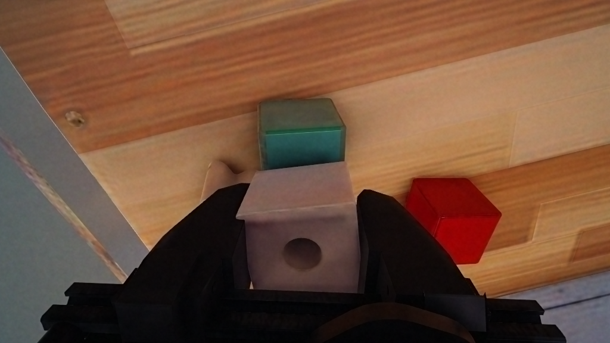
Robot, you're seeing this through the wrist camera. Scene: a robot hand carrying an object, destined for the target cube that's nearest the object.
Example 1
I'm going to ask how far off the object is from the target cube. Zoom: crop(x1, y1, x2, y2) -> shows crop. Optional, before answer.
crop(160, 63, 440, 343)
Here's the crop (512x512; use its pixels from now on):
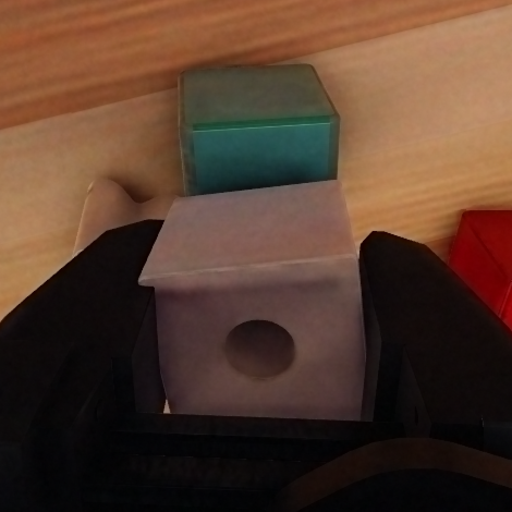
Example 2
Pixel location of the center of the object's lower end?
(266, 258)
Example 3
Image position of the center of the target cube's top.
(263, 192)
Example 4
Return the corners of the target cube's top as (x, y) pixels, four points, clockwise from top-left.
(179, 126), (342, 116), (334, 248), (192, 259)
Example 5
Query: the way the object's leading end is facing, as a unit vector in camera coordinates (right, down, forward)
[0.04, -0.40, 0.92]
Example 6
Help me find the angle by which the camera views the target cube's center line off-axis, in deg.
33 degrees
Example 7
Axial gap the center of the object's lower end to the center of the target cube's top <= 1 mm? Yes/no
No
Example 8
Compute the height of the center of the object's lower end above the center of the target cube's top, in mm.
8 mm
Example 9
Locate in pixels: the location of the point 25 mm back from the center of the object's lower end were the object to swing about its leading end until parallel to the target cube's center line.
(286, 360)
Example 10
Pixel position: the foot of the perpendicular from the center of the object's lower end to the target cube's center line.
(268, 217)
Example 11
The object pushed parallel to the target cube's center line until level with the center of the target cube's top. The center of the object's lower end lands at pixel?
(261, 232)
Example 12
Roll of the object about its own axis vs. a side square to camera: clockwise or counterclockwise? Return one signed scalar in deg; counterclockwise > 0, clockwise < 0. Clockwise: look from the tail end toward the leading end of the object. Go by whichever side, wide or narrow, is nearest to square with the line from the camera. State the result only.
11
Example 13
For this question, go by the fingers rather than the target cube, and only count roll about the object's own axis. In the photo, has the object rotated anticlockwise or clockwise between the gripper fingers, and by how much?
It has rotated 9° anticlockwise between the fingers.
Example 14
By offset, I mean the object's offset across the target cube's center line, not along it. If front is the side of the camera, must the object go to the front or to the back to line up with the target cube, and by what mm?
To the front, 9 mm.
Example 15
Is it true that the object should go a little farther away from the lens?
No
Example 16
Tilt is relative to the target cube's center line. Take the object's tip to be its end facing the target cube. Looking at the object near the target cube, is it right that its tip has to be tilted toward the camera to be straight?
Yes
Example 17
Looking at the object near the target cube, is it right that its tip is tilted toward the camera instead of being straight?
No
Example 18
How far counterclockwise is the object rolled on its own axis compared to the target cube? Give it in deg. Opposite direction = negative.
7
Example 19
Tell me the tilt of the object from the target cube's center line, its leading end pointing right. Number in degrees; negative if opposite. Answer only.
7
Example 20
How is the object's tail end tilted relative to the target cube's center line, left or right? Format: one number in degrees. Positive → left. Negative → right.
7
